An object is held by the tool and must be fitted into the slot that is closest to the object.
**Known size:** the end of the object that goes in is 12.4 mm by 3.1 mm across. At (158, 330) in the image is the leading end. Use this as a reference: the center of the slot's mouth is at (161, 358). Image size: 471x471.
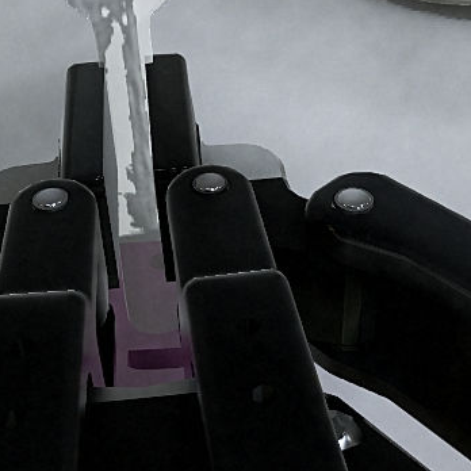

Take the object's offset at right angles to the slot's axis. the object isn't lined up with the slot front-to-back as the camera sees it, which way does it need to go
forward, toward the camera
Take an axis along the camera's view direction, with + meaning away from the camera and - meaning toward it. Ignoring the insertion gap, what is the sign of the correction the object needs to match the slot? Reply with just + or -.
-
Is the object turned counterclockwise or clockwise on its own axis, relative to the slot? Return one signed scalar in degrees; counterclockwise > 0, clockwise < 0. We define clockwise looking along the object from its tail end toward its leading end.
-0.1
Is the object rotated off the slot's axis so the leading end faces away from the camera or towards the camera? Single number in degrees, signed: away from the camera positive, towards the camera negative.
1.1
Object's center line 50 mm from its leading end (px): (137, 148)
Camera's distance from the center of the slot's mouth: 19.8 cm
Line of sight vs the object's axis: 42.4°
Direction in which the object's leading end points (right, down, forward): [0.07, 0.78, 0.62]
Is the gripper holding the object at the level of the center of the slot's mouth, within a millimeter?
No
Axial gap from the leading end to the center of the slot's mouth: 6.8 mm
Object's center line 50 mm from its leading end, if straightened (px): (136, 145)
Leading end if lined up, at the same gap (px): (159, 337)
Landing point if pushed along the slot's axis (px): (160, 351)
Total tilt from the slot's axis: 1.1°
